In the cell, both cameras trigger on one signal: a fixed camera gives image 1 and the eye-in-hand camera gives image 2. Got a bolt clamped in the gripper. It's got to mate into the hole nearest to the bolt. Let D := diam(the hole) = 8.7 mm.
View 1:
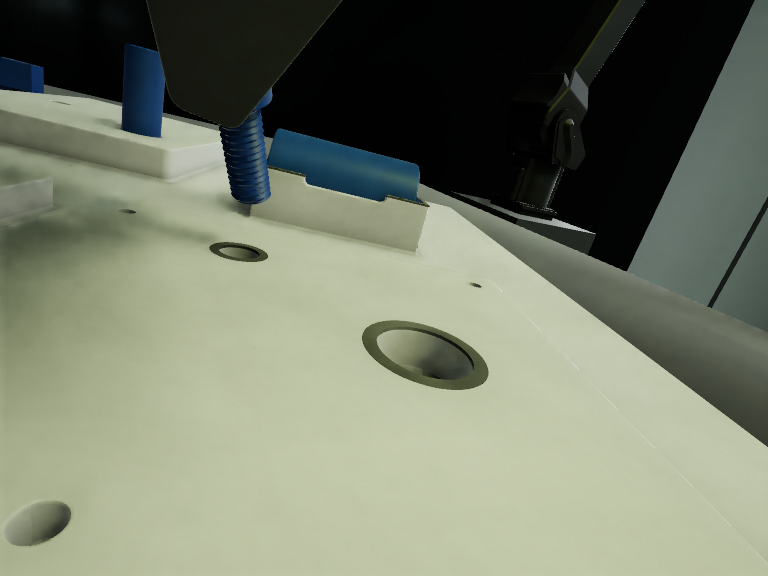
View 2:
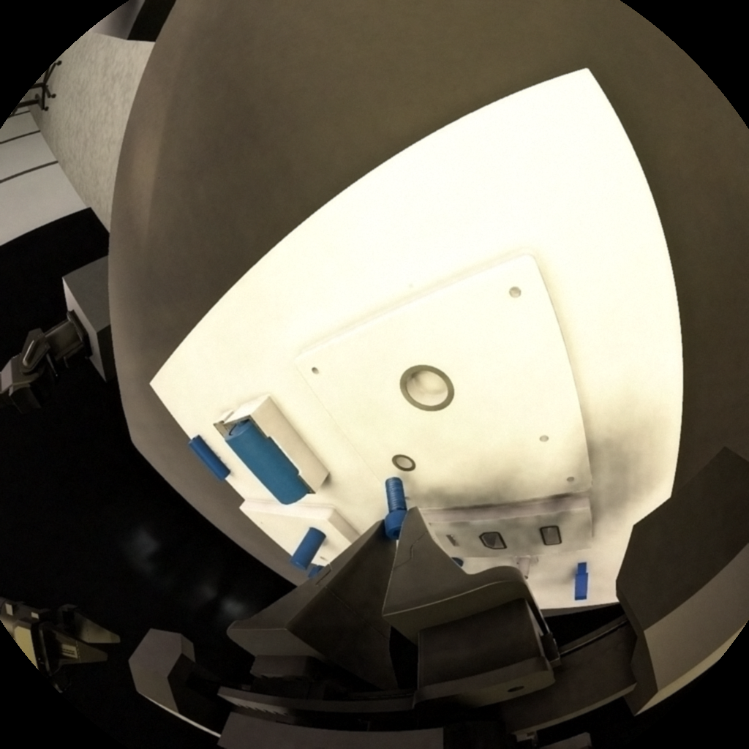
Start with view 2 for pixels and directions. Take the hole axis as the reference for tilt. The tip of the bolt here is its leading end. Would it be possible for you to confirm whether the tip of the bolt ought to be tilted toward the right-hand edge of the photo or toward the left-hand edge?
It ought to be tilted toward the right-hand edge.
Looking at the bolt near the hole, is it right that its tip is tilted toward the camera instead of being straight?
No
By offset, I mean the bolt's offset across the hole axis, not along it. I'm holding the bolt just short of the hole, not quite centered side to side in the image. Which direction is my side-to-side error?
Leftward.
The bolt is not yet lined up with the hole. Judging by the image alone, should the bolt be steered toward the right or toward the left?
Toward the right
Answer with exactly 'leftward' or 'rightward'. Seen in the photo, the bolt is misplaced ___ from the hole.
leftward
